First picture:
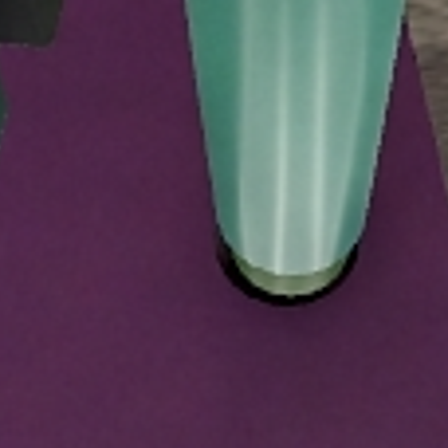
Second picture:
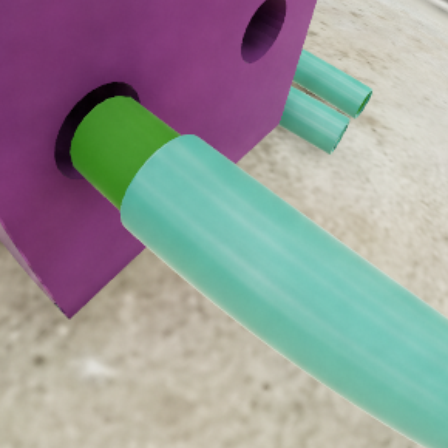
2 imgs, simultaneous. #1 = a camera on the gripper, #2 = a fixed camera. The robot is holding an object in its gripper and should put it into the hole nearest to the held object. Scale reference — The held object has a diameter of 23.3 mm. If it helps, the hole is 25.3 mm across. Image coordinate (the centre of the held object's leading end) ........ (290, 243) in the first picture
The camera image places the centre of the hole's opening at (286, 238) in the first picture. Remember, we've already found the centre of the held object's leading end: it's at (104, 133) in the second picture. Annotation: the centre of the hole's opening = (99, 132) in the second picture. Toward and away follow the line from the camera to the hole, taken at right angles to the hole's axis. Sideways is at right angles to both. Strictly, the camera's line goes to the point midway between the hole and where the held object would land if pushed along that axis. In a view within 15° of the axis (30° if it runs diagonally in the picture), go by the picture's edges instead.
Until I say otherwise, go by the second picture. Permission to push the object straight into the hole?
Not yet. Swing the object's tail end 2 degrees closer to the camera, pivoting on its leading end. Shift the object 1.7 mm farther from the camera. Then guide it straight in.
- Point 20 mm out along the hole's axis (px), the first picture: (286, 203)
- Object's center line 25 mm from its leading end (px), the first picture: (291, 191)
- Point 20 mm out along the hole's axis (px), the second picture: (162, 182)
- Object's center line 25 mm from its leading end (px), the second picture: (187, 203)
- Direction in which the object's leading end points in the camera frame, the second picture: [-0.79, -0.57, 0.23]
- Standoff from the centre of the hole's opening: 2.5 mm
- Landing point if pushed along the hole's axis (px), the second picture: (97, 128)
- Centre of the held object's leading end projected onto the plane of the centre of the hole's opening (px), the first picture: (290, 247)

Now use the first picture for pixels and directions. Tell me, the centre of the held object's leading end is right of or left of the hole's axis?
Right
